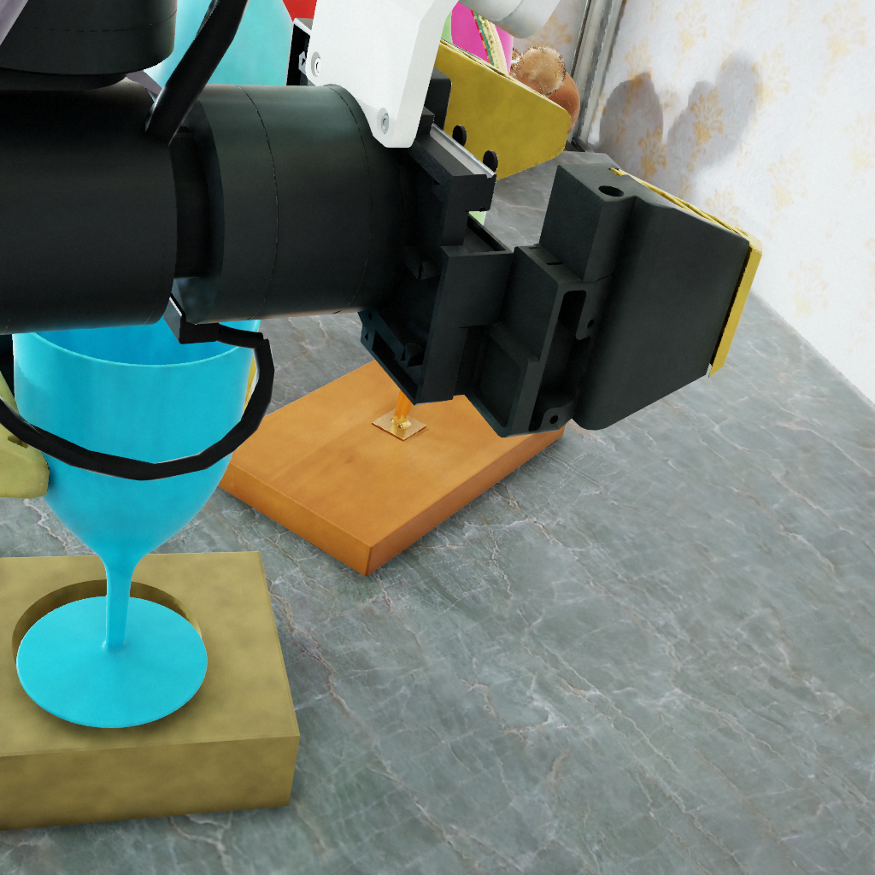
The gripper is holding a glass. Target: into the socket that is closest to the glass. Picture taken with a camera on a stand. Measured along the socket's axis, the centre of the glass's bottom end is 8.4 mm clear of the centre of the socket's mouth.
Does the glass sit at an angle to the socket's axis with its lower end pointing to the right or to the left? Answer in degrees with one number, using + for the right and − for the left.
-1

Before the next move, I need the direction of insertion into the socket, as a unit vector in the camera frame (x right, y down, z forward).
[-0.17, 0.83, 0.54]

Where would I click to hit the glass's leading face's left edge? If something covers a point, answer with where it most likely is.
(16, 658)

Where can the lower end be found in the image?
(113, 659)

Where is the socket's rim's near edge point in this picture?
(105, 706)

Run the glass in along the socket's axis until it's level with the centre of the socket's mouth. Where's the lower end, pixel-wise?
(112, 674)

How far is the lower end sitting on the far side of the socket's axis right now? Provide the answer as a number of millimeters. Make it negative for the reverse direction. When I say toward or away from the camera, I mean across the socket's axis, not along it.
-21

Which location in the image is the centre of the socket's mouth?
(108, 639)

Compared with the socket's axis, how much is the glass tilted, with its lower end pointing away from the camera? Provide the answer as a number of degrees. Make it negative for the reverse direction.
0

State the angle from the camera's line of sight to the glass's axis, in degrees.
46 deg

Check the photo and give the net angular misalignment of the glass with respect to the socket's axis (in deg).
1 deg
